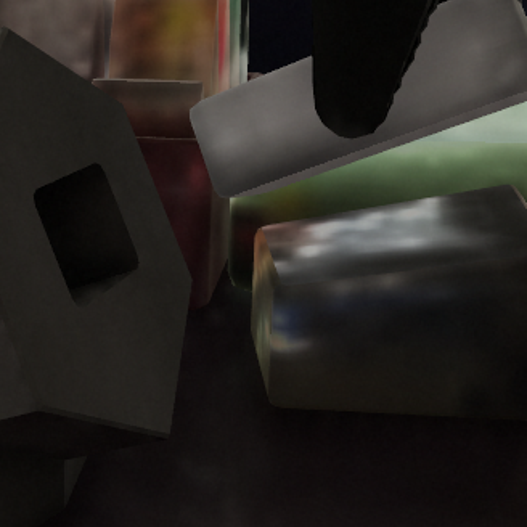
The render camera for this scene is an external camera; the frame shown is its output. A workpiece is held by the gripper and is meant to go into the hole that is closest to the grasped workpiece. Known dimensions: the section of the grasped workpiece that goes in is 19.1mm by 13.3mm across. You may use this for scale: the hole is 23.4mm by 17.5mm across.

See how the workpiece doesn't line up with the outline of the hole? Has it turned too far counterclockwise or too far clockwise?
clockwise

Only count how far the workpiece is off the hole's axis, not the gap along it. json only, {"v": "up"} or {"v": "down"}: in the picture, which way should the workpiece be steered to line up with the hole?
{"v": "down"}

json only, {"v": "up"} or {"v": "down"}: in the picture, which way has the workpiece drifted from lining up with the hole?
{"v": "up"}

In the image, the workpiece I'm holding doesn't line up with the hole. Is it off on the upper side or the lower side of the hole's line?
upper

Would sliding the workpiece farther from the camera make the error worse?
Yes

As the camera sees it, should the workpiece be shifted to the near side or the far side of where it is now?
the near side

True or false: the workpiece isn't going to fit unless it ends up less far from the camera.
True

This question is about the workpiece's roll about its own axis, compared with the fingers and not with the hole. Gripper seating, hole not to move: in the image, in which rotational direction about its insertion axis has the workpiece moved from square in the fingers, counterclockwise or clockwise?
Clockwise

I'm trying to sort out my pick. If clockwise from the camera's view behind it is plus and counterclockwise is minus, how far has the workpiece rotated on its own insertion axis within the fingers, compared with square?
8°
